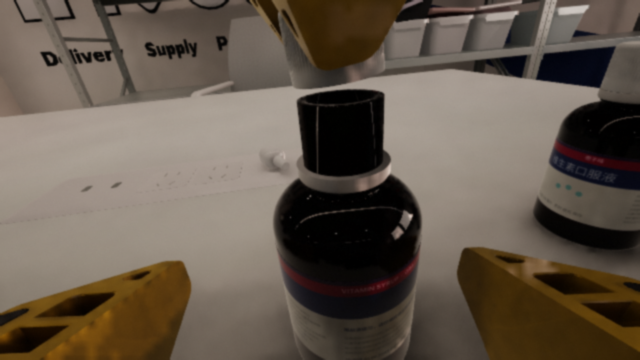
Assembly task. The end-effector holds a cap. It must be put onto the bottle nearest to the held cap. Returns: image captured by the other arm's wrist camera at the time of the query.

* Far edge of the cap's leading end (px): (337, 71)
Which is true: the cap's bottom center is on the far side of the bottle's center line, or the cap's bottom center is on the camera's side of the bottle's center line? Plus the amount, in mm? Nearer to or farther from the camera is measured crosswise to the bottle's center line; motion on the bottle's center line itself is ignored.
Far side, 11.3 mm
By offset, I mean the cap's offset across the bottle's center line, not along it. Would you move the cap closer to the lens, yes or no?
Yes
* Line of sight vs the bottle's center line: 80°
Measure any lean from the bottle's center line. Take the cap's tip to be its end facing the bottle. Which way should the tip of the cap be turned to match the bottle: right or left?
Left
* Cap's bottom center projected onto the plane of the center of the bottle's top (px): (338, 90)
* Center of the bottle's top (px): (339, 96)
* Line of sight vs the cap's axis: 82°
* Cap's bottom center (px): (337, 77)
